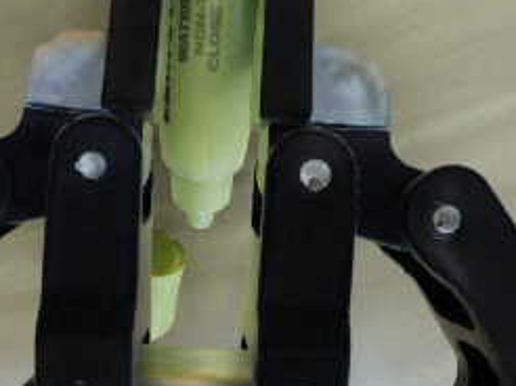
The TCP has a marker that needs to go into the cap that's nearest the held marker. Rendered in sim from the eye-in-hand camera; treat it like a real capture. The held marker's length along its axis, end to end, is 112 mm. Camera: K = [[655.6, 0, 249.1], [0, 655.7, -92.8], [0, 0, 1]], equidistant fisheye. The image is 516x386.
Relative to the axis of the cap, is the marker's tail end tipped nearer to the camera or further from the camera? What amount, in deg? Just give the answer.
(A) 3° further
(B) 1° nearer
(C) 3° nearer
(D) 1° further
C
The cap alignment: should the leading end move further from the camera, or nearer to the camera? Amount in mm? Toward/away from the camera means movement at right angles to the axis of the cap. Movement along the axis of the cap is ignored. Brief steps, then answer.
Leading end at [199, 227], cap at [150, 250]
Gap along the axis ≈ 11.2 mm
Pushed straight in, it lands at [187, 263]
Its miss has a component of 1.4 px nearer to the camera
Scale that way ≈ 3.01 px/mm
Offset = 1.4 / 3.01 = 0.5 mm
So: 0.5 mm further
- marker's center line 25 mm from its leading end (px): [204, 132]
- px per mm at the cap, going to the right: 4.6
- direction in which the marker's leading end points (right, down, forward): [-0.08, 0.97, 0.25]
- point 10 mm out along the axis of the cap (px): [159, 218]
